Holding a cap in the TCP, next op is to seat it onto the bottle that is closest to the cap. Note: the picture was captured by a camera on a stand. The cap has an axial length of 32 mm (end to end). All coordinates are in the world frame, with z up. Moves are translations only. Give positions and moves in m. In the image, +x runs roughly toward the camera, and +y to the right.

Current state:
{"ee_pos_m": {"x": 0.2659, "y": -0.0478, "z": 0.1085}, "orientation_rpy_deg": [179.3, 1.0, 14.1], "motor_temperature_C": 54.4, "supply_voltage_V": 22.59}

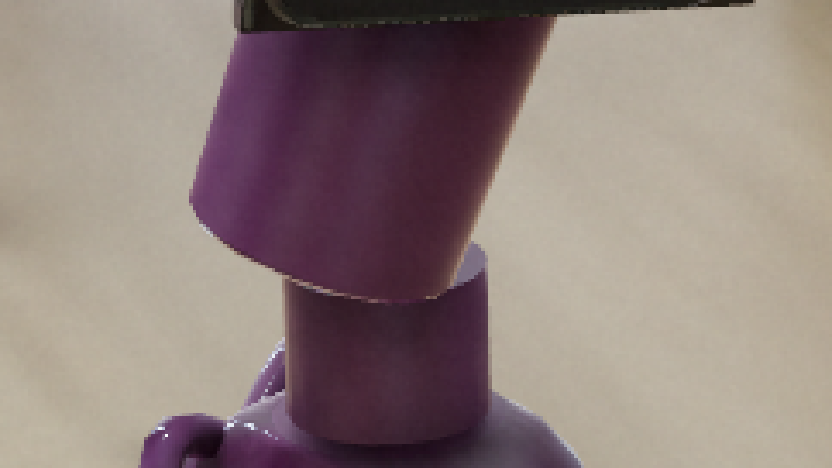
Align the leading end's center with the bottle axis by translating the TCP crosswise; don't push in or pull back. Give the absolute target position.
{"x": 0.2570, "y": -0.0454, "z": 0.1085}
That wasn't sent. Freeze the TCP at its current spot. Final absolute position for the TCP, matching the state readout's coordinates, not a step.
{"x": 0.2659, "y": -0.0478, "z": 0.1085}
